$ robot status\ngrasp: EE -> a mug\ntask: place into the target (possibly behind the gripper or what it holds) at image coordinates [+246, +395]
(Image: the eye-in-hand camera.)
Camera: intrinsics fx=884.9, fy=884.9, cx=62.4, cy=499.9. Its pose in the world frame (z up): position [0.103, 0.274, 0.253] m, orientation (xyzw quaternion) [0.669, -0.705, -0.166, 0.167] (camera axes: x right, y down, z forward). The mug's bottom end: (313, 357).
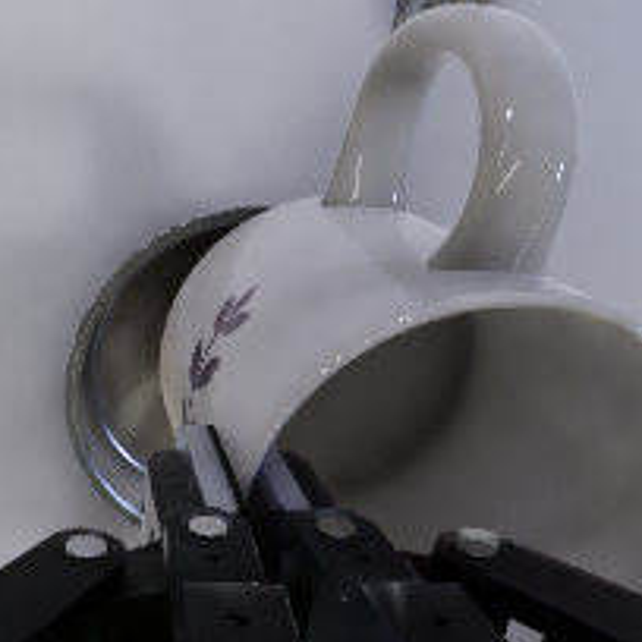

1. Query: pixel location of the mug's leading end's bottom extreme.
(295, 495)
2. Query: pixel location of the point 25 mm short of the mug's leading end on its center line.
(341, 388)
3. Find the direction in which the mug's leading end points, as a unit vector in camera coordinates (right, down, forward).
[-0.01, -0.45, 0.89]
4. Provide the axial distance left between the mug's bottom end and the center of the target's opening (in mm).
0.5 mm
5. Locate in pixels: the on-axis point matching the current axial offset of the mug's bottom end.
(246, 396)
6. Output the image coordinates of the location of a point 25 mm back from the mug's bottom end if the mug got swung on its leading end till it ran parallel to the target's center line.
(341, 389)
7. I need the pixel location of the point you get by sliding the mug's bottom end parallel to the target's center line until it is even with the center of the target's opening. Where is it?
(313, 356)
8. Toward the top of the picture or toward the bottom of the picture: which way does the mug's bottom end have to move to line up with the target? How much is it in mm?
down, 10.8 mm
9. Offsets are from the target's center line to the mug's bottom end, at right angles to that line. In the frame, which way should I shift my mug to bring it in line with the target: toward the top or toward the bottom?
bottom
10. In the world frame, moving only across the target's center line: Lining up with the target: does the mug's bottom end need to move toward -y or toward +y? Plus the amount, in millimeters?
+y, 17.4 mm
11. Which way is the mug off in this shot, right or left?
It's off to the right.
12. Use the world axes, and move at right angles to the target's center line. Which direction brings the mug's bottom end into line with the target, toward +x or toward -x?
-x
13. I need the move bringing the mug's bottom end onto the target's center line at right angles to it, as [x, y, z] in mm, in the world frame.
[-10.0, 17.4, 0.0]
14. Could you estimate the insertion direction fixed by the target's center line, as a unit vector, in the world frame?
[0.00, 0.00, -1.00]
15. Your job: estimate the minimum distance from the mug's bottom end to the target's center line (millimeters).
20.0 mm
